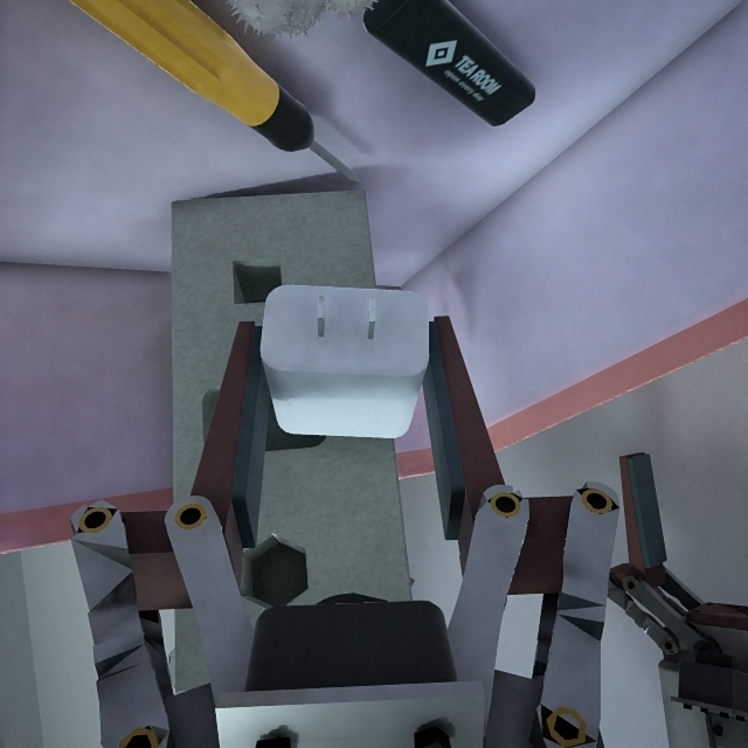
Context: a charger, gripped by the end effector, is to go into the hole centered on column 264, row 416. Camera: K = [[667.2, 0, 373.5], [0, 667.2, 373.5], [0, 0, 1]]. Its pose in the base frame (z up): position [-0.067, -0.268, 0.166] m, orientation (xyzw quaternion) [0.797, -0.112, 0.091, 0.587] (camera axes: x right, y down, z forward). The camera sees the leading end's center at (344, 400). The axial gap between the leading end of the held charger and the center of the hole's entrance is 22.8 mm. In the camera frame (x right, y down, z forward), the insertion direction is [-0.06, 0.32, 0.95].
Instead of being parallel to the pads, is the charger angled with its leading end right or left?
Left
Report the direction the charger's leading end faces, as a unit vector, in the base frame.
[-0.15, -0.98, 0.09]
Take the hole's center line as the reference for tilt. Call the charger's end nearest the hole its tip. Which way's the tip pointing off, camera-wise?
Toward the camera.
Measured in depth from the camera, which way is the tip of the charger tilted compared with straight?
Toward the camera
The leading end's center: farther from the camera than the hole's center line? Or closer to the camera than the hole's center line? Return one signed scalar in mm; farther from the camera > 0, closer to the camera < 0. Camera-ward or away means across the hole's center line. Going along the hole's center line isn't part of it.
-6
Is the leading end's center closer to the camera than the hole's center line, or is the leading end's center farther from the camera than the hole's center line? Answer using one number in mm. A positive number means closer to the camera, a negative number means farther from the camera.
+6
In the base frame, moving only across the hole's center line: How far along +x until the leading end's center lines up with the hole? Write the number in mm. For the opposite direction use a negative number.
-27
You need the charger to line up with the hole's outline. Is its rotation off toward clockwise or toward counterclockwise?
It's off toward clockwise.
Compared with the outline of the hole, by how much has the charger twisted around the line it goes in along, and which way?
Clockwise, 8°.
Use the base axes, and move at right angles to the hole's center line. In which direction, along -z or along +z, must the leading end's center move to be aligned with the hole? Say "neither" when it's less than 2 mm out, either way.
-z
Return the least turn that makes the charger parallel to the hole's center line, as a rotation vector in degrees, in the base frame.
[5, -1, 1]
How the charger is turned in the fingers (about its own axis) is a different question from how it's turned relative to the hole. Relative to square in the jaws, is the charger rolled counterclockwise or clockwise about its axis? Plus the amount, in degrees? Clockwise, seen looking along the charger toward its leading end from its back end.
4 degrees clockwise
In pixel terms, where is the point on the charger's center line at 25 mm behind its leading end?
(345, 369)
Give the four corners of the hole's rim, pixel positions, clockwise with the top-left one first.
(201, 386), (323, 377), (328, 445), (203, 457)
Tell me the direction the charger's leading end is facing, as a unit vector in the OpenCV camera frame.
[-0.05, 0.41, 0.91]
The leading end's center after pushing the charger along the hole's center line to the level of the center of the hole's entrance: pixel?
(343, 418)
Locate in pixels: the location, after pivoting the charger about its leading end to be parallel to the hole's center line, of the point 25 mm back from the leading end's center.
(345, 376)
